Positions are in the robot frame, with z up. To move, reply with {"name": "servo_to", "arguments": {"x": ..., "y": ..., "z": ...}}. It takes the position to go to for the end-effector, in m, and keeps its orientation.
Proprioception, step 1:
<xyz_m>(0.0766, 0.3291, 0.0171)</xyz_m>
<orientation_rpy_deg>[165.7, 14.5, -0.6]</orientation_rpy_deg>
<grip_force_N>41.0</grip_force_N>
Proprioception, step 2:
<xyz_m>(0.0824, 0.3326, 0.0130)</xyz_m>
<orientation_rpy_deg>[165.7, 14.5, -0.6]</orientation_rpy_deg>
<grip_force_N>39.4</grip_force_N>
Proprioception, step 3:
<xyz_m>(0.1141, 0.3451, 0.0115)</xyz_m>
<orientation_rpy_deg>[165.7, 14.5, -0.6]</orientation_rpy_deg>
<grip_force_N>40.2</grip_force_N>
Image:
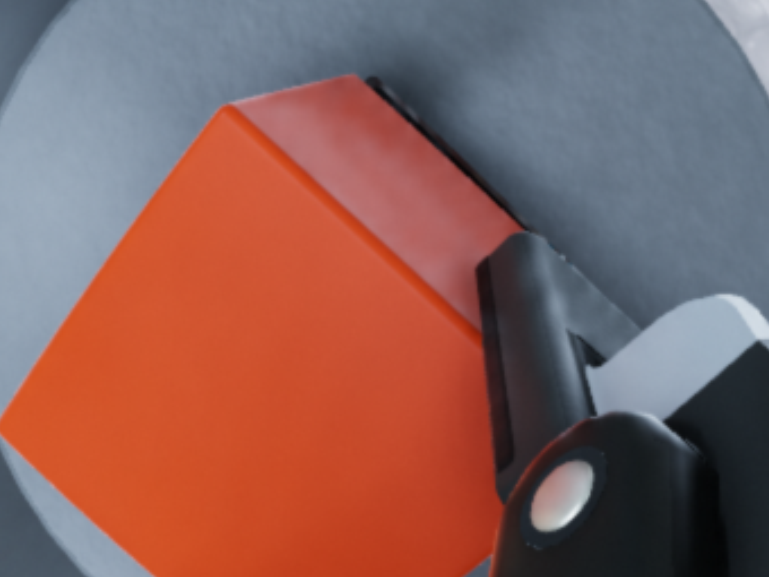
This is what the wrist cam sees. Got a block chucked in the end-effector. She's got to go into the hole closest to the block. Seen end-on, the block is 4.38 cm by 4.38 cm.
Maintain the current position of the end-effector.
{"name": "servo_to", "arguments": {"x": 0.1141, "y": 0.3451, "z": 0.0115}}
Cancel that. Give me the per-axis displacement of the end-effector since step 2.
(0.0317, 0.0125, -0.0015)
